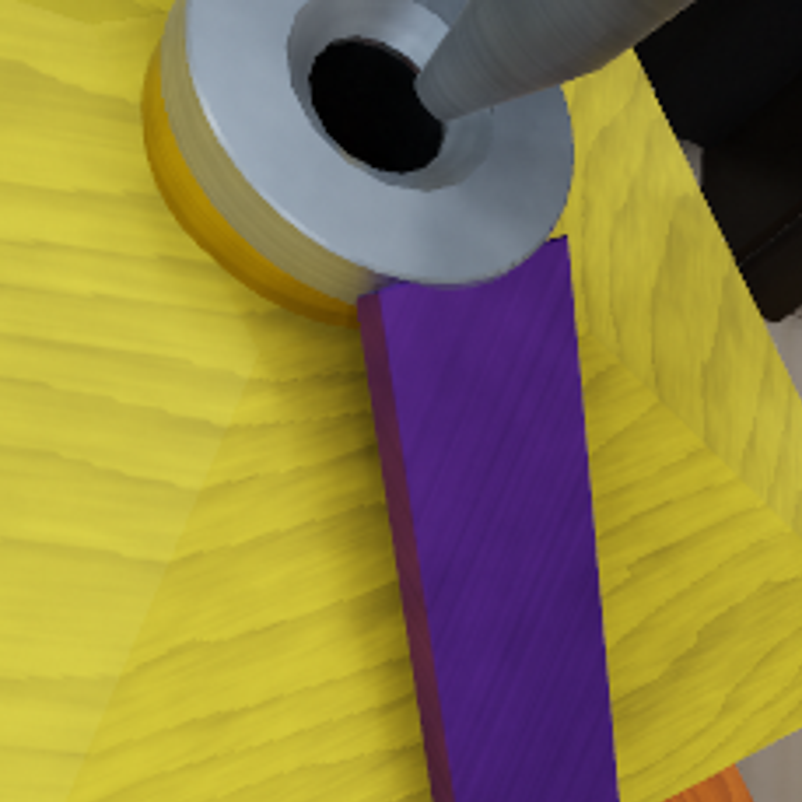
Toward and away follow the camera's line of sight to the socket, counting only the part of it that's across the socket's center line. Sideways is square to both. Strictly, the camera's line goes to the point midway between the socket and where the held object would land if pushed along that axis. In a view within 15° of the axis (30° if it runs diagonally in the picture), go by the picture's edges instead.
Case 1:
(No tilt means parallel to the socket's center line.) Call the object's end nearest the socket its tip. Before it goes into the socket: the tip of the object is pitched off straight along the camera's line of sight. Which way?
Toward the lens
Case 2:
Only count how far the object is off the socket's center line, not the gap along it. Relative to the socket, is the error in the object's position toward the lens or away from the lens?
Toward the lens
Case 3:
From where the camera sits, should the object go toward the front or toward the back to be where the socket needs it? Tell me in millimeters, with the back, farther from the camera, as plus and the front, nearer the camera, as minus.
+1 mm
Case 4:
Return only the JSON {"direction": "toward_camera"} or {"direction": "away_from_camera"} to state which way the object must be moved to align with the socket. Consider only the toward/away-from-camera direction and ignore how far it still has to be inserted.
{"direction": "away_from_camera"}
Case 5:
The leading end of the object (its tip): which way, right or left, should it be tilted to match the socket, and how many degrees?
Right, 10.1°
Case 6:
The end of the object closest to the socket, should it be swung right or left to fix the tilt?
It should be swung right.
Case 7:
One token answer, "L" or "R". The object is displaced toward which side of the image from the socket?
R
